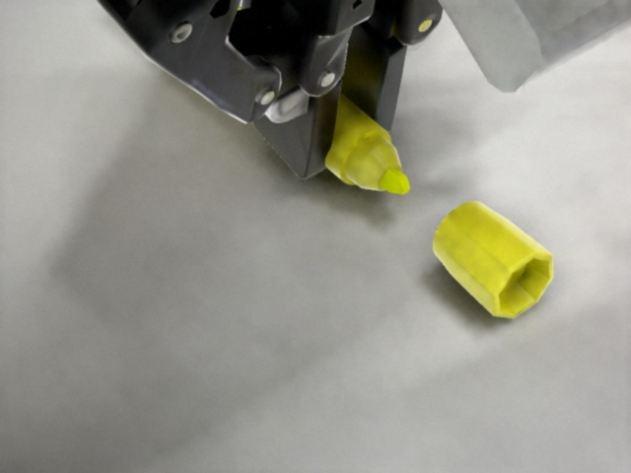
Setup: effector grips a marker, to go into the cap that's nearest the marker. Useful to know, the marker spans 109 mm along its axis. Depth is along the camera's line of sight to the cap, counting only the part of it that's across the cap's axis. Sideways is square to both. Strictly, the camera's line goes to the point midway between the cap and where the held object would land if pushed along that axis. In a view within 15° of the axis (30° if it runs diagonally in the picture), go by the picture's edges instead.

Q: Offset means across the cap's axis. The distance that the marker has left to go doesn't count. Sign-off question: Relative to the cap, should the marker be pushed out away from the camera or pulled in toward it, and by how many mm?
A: Out away from the camera, 1.1 mm
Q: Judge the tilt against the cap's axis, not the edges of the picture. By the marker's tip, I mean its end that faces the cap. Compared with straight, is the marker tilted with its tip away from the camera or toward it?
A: It's tilted with its tip away from the camera.
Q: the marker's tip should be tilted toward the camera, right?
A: yes
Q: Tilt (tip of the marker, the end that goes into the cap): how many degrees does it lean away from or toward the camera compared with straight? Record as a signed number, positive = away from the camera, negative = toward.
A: 2°
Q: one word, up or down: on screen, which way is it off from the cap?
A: down
